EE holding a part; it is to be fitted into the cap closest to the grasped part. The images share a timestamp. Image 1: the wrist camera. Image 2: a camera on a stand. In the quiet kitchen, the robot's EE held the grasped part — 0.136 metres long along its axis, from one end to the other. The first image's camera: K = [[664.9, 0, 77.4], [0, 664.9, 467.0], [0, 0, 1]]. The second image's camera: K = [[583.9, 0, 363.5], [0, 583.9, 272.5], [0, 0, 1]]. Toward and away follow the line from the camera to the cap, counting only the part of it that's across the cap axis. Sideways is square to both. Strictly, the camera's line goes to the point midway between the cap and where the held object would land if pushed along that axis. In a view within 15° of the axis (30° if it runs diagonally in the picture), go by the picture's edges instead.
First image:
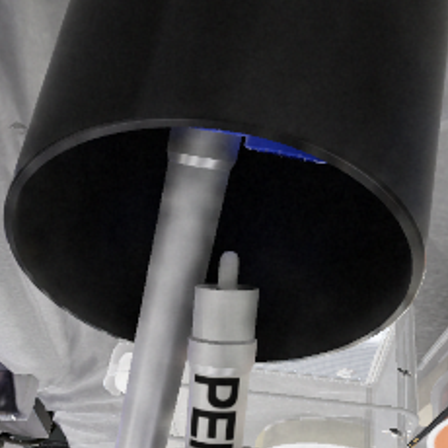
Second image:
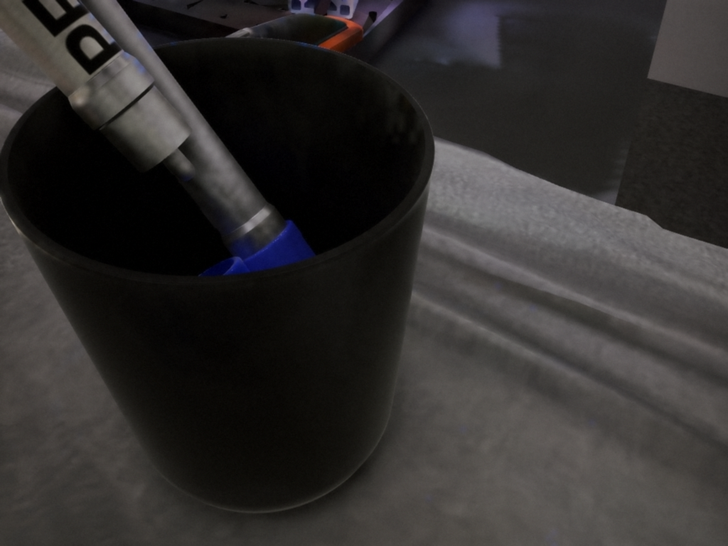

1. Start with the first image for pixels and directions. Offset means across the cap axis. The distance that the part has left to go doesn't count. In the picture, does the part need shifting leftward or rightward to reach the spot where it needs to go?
It needs shifting rightward.
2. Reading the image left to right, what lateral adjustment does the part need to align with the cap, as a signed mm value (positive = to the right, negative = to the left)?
+6 mm
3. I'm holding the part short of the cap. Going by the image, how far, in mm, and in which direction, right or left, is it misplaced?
6 mm, left
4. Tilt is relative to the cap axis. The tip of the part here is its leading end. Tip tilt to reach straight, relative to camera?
2° toward the camera.
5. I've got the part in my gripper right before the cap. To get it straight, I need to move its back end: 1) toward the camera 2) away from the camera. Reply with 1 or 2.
2
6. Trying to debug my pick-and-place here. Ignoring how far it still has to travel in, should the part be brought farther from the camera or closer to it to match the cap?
Farther
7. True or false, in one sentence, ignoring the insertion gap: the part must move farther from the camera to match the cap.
True, it must move farther from the camera.
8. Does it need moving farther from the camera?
Yes.
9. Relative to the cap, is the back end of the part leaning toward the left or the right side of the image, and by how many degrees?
Toward the right side, 11 degrees
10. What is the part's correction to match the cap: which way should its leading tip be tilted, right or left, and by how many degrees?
Right, 11 degrees
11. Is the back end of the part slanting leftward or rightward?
It slants rightward.
